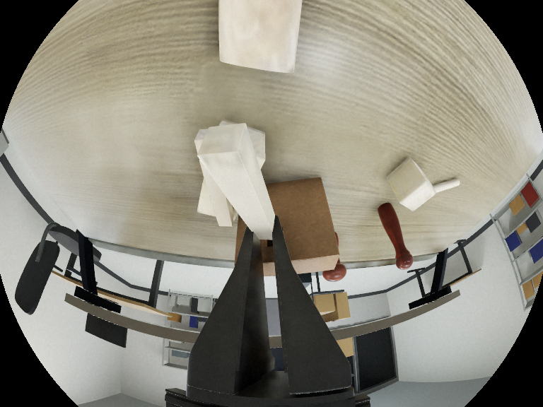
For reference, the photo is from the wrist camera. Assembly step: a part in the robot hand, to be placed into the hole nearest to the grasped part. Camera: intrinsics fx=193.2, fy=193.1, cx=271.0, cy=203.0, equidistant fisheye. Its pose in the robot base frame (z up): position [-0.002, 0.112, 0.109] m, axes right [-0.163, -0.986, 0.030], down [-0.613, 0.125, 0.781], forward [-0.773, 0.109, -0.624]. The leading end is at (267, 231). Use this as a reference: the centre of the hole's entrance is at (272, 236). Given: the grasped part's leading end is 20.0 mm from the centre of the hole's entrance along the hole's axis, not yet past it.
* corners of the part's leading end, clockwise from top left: (259, 222), (277, 223), (276, 240), (257, 239)
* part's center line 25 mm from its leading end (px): (258, 212)
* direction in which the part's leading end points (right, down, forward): [0.14, 0.44, 0.89]
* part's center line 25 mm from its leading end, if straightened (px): (257, 202)
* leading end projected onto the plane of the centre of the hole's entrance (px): (273, 246)
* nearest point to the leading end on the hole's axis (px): (267, 220)
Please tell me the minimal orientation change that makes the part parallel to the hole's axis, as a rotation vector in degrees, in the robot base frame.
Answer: [0, 12, 1]
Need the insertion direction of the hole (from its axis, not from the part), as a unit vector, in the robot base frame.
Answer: [-1.00, 0.00, 0.00]
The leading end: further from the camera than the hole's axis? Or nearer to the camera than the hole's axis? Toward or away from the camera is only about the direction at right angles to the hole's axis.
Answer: nearer
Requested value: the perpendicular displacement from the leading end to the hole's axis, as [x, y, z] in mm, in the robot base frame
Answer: [0.0, 0.1, -7.2]
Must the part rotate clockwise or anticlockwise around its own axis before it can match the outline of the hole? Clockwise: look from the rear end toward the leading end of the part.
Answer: anticlockwise
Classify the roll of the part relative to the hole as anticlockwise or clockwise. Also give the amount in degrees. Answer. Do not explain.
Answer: 8 deg clockwise
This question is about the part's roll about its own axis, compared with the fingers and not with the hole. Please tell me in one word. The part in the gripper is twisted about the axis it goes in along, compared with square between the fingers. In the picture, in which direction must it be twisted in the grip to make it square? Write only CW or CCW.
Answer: CCW
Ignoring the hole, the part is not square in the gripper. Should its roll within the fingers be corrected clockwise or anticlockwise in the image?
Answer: Anticlockwise
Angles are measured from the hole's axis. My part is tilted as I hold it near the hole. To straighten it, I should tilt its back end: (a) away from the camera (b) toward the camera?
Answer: a
